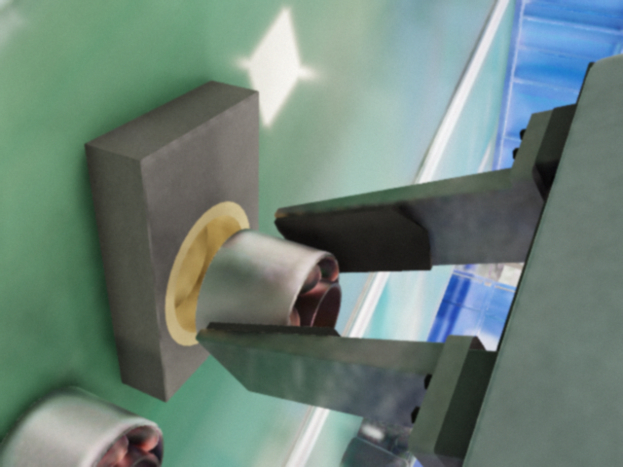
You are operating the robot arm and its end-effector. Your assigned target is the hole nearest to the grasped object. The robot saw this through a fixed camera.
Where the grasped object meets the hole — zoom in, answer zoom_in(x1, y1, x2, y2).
zoom_in(70, 120, 380, 430)
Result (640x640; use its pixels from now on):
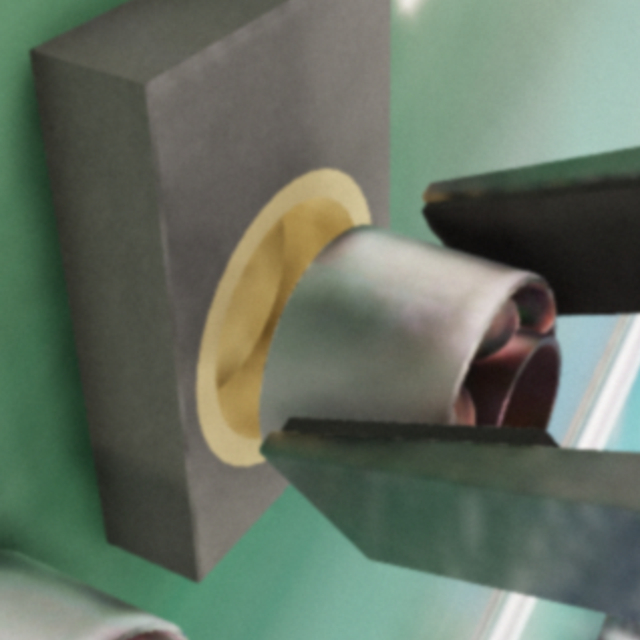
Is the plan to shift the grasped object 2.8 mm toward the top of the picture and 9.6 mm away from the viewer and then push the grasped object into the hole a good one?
Yes. It's already straight, so go ahead.
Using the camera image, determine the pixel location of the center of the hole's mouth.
(292, 318)
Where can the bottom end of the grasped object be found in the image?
(333, 349)
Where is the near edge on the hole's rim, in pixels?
(231, 295)
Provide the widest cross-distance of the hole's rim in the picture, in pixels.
254
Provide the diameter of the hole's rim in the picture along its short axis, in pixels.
118
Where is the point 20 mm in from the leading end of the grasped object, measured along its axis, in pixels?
(435, 384)
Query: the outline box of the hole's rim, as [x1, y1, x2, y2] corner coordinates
[216, 196, 358, 438]
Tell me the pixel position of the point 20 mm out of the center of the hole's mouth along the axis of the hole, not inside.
(387, 351)
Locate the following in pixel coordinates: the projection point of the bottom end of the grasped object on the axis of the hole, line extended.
(360, 342)
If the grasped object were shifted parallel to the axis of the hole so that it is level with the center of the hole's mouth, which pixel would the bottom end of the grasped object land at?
(263, 324)
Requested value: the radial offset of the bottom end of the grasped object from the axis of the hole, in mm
10.0
